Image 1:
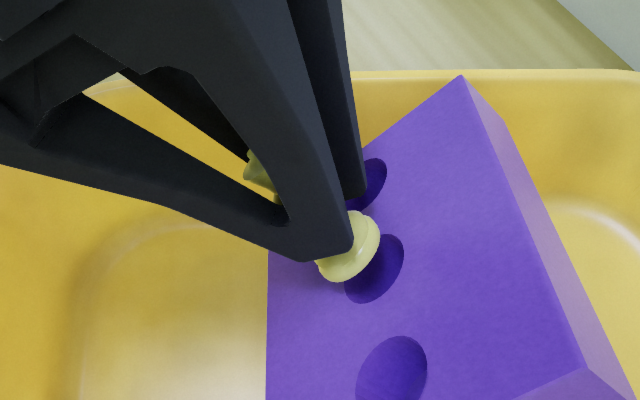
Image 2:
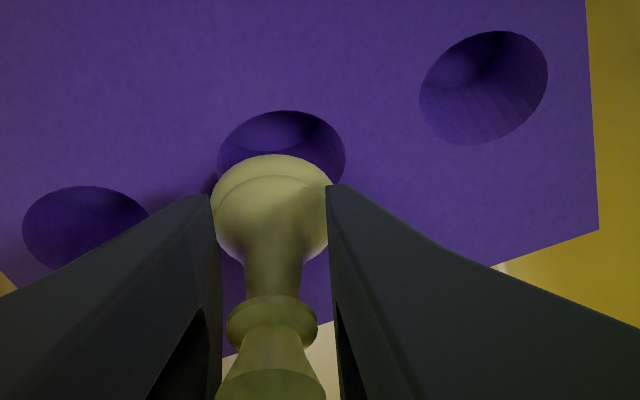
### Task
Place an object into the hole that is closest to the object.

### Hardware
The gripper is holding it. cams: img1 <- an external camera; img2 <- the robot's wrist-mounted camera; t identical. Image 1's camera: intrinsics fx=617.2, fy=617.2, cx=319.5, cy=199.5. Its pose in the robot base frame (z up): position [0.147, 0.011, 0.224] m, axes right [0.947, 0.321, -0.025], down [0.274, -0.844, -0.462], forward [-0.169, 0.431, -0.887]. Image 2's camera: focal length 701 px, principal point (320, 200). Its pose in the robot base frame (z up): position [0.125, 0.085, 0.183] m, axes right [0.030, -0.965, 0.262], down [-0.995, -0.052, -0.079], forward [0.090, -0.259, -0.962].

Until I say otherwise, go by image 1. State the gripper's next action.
Swing the object's back end 5.4 degrees down in the image and 3.3 degrees towards the camera, pivoting on its leading end. Move the object 2.5 mm towards the camera. Then guide it straight in.
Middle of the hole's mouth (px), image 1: (373, 268)
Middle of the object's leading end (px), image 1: (351, 251)
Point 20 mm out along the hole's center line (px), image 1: (314, 225)
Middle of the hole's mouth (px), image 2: (281, 164)
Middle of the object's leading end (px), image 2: (274, 203)
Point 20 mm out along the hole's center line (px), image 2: (302, 266)
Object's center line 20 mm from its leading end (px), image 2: (276, 315)
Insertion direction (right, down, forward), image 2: [-0.16, -0.65, 0.74]
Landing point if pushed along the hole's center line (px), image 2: (270, 176)
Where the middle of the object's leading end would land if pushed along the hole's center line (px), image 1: (368, 263)
